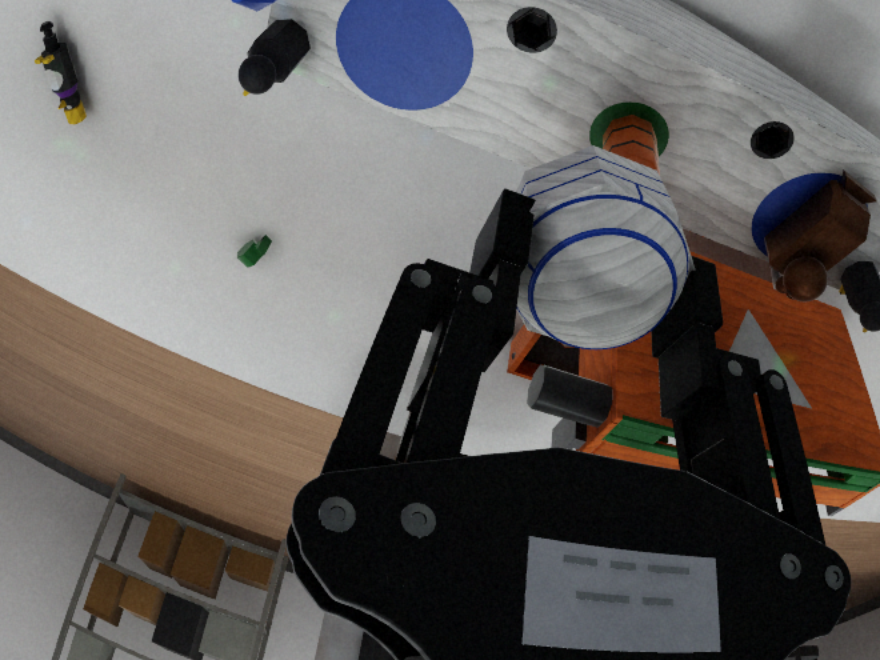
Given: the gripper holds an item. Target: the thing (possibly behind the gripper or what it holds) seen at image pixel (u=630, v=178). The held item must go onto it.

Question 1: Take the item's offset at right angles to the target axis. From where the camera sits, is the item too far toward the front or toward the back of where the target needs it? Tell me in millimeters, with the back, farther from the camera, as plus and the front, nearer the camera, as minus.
-8.6 mm
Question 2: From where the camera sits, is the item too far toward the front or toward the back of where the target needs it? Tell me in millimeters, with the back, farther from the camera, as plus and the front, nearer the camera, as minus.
-8.6 mm
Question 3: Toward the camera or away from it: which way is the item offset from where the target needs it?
Toward
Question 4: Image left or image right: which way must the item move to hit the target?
Image right
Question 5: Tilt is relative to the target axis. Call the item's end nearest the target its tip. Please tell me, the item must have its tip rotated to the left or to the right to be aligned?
To the right.
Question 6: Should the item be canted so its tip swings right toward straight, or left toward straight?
Right
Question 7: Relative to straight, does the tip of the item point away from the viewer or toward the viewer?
away
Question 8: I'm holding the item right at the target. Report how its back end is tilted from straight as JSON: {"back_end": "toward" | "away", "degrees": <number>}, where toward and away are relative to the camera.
{"back_end": "toward", "degrees": 11.6}
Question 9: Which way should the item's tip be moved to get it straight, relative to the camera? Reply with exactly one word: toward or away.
toward
